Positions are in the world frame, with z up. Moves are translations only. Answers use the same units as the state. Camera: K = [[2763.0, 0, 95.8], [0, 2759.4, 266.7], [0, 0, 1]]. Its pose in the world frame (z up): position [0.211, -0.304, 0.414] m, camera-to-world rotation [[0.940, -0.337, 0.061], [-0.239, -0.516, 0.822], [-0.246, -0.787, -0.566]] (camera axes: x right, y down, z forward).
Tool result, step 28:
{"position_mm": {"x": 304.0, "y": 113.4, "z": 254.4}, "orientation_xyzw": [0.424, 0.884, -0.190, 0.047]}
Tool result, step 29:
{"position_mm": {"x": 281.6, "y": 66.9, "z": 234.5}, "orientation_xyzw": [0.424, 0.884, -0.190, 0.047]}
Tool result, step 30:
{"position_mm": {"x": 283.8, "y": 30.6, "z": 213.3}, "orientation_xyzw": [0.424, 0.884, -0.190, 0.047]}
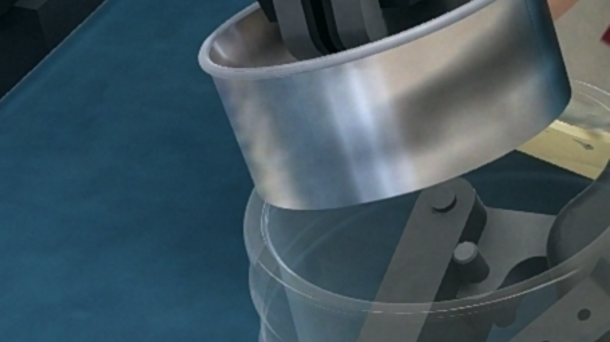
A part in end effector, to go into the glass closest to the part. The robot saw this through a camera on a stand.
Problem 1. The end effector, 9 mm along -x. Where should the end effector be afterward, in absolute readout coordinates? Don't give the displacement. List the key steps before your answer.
Now at {"x": 283.8, "y": 30.6, "z": 213.3}
Move by {"x": -9.0, "y": 0.0, "z": 0.0}
x: 283.8 - 9.0 = 274.8
y: 30.6 + 0.0 = 30.6
z: 213.3 + 0.0 = 213.3
Final answer: {"x": 274.8, "y": 30.6, "z": 213.3}
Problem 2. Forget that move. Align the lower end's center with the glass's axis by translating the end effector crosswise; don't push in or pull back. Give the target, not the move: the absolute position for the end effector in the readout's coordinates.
{"x": 286.9, "y": 28.3, "z": 213.3}
